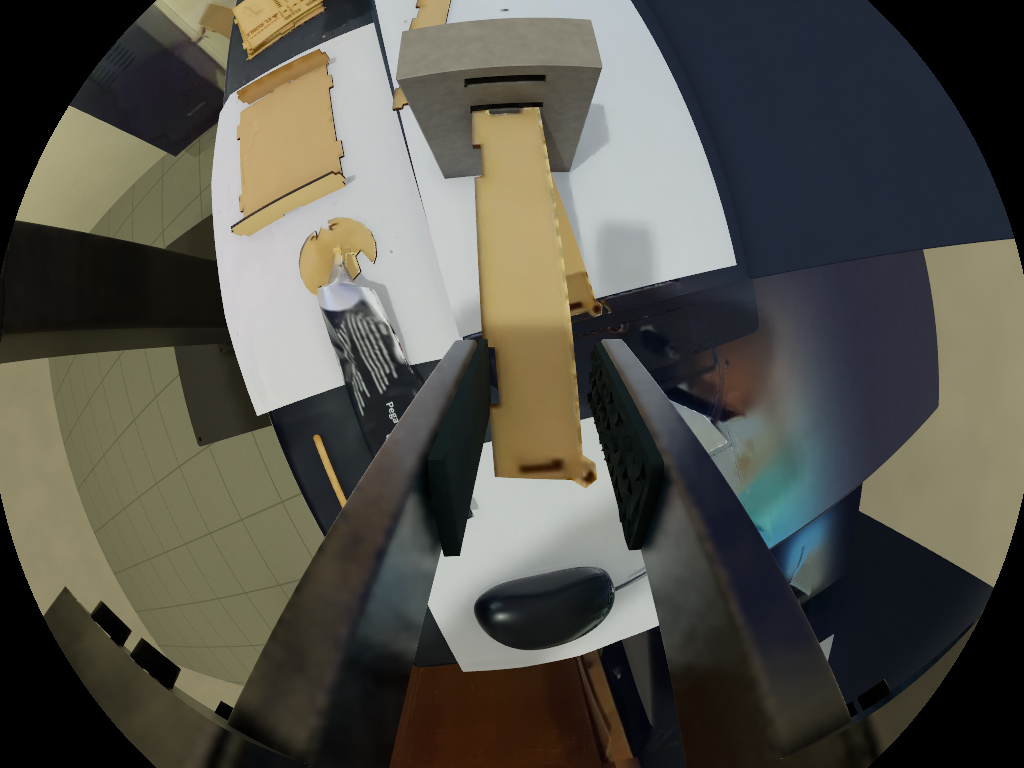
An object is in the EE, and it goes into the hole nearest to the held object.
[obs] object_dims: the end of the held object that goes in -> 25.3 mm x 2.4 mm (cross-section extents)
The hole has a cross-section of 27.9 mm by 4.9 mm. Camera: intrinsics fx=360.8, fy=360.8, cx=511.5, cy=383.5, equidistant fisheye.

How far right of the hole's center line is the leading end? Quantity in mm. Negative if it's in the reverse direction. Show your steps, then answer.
Leading end at [505, 110], hole at [506, 106]
Gap along the axis ≈ 1.5 mm
Pushed straight in, it lands at [505, 107]
Its miss has a component of 0.9 px left
Scale that way ≈ 2.67 px/mm
Offset = 0.9 / 2.67 = 0.3 mm
Final answer: -0.3
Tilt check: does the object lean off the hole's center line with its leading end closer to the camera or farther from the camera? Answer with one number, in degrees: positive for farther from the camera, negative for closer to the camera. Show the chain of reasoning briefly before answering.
If it were straight, the object would be seen about 54° from end-on
It's seen about 41° from end-on
Its tail end leans 54 - 41 = 13° closer to the camera, so its leading end points farther from the camera
Final answer: 13
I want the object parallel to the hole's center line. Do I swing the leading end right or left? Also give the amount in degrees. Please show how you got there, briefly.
Leading end at [505, 110]
50 mm back along its center line: [515, 214]
If it were straight, that would be at [512, 227]
The difference has a component of 3.3 px right
At about 3.09 px/mm, that's 3.3 / 3.09 = 1.1 mm
Its tail end leans asin(1.1 / 50) = 1° that way, so its leading end points left
Final answer: 1 degree right
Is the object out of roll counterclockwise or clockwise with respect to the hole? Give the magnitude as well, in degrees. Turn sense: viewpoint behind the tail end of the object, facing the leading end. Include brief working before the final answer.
Across its leading end, its midline runs from [472, 113] to [538, 108]
Matched to the hole, that would run from [472, 113] to [538, 108]
So it's rolled about 0°
Final answer: 0 degrees
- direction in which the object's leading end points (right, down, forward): [-0.07, -0.99, 0.09]
